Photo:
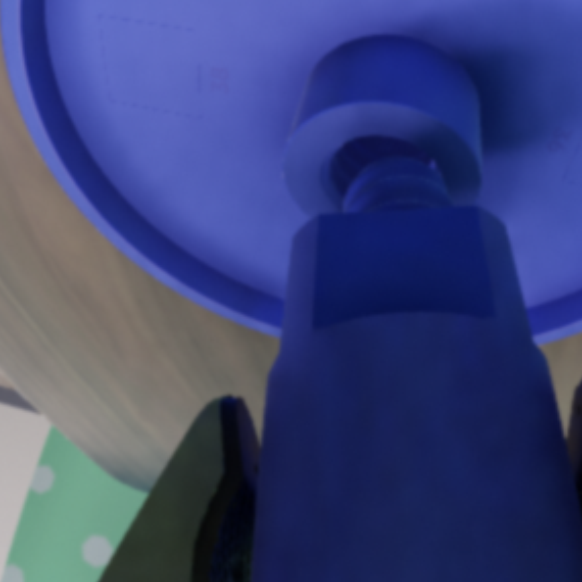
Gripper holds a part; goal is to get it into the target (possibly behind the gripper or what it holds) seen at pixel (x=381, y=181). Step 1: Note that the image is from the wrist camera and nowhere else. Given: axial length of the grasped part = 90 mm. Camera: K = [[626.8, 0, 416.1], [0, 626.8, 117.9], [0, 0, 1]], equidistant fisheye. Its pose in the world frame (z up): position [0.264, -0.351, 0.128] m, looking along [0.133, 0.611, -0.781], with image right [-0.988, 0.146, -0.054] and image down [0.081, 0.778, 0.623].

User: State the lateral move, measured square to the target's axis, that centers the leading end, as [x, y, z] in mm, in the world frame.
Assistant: [4.0, 1.8, 0.0]
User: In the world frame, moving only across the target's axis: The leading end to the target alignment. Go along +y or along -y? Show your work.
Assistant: Move right ≈ -3.4 mm, along [-0.97, 0.26, 0.00]
Move farther from the camera ≈ 2.8 mm, along [0.26, 0.97, 0.00]
y: -3.4 × 0.26 + 2.8 × 0.97 = 1.8 mm
=> +y
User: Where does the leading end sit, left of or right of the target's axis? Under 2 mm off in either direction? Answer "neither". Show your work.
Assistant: Leading end at (396, 186), target at (381, 181)
Gap along the axis ≈ 3.8 mm
Pushed straight in, it lands at (397, 173)
Its miss has a component of 15.8 px right
Scale that way ≈ 4.69 px/mm
Offset = 15.8 / 4.69 = 3.4 mm
=> right
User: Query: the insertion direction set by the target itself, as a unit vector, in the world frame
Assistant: [0.00, 0.00, -1.00]
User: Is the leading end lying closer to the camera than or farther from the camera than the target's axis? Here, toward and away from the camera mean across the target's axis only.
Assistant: closer
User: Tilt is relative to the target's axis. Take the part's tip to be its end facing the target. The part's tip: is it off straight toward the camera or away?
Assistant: Away, by 4°.
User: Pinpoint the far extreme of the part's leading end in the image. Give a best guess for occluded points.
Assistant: (392, 217)
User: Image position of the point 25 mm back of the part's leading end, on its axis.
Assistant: (401, 278)
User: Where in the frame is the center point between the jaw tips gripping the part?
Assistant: (410, 392)
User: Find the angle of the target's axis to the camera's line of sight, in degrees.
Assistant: 45
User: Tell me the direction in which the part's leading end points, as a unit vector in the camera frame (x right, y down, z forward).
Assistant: [-0.06, -0.57, 0.82]
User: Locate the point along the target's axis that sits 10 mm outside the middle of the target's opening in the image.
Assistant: (376, 215)
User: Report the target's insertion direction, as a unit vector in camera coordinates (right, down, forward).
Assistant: [0.05, -0.62, 0.78]
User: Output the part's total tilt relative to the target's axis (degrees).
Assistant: 8
